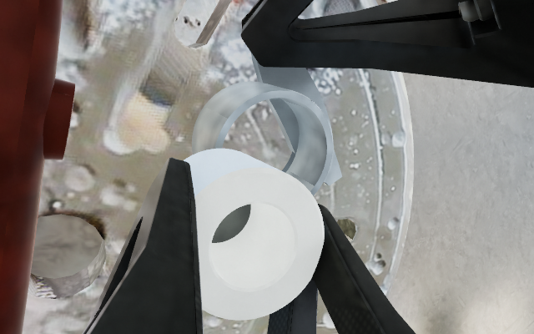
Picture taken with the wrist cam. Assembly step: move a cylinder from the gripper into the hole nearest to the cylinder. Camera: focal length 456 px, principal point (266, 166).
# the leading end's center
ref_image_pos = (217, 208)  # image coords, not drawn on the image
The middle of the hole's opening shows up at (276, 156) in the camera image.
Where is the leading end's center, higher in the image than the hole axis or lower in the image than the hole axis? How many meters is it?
lower, 0.0117 m

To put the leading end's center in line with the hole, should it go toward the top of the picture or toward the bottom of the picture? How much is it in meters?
up, 0.0117 m

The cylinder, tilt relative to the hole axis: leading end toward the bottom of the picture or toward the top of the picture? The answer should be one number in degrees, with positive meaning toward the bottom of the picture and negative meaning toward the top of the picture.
6

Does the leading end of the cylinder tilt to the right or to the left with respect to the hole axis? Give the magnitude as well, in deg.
right, 3 degrees

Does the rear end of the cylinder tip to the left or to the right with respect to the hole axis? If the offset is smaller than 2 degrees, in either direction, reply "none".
left

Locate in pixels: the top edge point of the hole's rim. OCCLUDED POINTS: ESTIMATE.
(276, 97)

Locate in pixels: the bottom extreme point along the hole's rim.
(276, 211)

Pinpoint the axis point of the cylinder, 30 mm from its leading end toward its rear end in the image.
(251, 244)

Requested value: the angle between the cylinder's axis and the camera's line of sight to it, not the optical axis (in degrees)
21 degrees

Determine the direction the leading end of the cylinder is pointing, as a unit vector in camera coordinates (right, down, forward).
[-0.35, -0.17, 0.92]

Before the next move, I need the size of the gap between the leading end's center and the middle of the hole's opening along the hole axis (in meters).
0.0046 m

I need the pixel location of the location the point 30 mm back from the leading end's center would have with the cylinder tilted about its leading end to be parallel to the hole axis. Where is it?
(258, 255)

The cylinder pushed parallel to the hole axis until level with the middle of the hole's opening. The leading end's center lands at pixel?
(212, 203)

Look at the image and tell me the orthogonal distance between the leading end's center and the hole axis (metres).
0.0235 m
